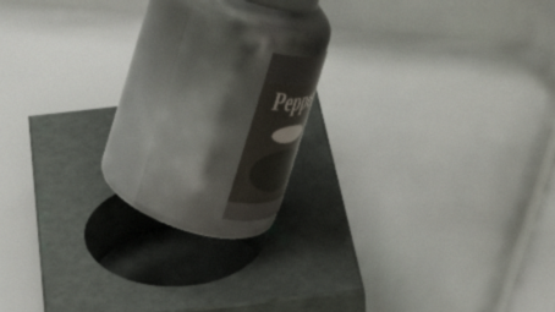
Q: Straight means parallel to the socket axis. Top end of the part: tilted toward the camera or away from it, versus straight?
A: Away
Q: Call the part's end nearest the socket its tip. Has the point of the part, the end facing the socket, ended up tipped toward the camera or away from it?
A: Toward the camera
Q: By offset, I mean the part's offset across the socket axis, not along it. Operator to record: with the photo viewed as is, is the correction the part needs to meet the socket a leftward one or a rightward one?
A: Leftward
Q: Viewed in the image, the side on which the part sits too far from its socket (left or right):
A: Right
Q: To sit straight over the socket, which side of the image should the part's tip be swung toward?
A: Right
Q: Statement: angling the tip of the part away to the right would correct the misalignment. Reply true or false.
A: true
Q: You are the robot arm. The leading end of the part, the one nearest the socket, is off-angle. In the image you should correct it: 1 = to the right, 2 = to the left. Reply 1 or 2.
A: 1
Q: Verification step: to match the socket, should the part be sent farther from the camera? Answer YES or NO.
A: NO
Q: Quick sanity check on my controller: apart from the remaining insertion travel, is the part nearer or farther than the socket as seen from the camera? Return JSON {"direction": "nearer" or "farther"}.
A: {"direction": "farther"}
